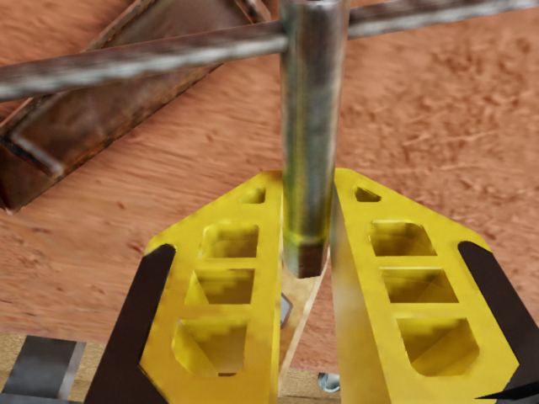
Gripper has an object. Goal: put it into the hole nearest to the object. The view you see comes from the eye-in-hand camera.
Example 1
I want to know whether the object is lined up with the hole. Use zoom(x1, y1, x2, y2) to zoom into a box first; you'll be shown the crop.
zoom(200, 90, 480, 370)
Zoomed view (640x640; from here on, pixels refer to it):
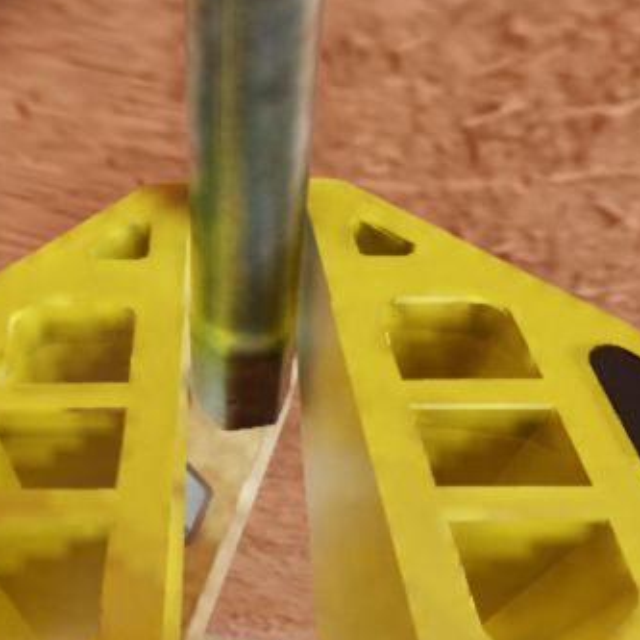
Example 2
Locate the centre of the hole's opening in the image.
(147, 497)
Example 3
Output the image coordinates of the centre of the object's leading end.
(241, 392)
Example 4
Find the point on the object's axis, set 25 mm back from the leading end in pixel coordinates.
(245, 249)
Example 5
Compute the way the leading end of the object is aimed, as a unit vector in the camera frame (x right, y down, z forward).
[0.04, 0.69, 0.72]
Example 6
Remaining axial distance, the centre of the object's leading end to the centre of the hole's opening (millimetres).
26.0 mm
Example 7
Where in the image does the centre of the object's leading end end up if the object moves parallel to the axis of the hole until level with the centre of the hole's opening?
(222, 506)
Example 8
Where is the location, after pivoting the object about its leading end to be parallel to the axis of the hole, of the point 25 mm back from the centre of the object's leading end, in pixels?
(265, 245)
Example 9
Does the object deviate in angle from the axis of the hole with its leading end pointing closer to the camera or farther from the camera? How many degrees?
1.9° farther
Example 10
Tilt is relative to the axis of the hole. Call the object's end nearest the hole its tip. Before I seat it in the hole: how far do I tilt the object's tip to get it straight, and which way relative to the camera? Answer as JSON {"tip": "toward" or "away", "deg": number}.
{"tip": "toward", "deg": 1.9}
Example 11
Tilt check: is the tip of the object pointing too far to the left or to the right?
right
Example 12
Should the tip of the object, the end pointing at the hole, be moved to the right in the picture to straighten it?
No
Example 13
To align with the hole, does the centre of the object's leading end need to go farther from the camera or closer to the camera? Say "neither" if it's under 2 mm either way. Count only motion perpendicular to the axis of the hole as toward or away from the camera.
neither
